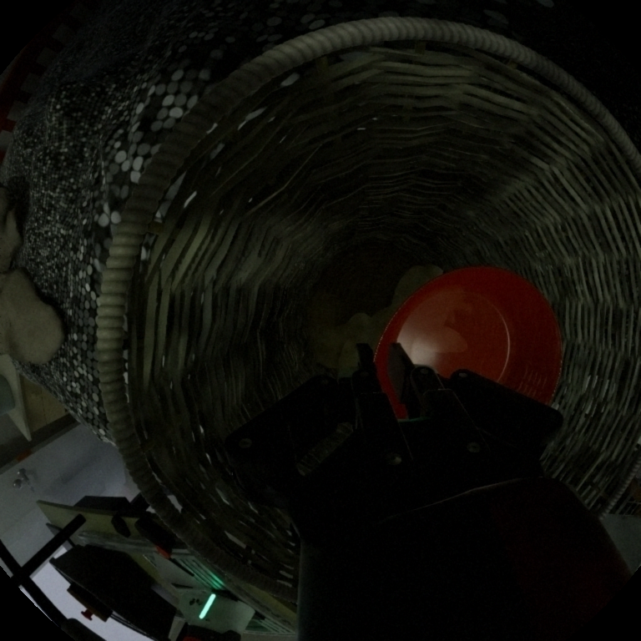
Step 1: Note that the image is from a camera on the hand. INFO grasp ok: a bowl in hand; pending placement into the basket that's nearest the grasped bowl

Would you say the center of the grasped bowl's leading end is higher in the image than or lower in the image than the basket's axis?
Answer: higher

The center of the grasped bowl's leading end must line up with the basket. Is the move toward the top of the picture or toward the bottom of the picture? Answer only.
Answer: down

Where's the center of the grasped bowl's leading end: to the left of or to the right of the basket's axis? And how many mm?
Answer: 22.1 mm right

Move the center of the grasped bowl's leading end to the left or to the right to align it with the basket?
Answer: left

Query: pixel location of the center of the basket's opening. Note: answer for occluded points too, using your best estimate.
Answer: [413, 345]

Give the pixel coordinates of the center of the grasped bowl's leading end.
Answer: [454, 354]

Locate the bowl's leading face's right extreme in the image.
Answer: [510, 354]

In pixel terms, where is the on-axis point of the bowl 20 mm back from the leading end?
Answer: [463, 363]

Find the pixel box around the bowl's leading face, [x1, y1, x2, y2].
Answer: [389, 286, 511, 413]

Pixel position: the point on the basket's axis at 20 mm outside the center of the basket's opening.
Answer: [419, 351]

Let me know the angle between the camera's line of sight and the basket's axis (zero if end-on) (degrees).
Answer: 19

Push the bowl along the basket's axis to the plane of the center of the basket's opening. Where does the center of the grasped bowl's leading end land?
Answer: [439, 341]
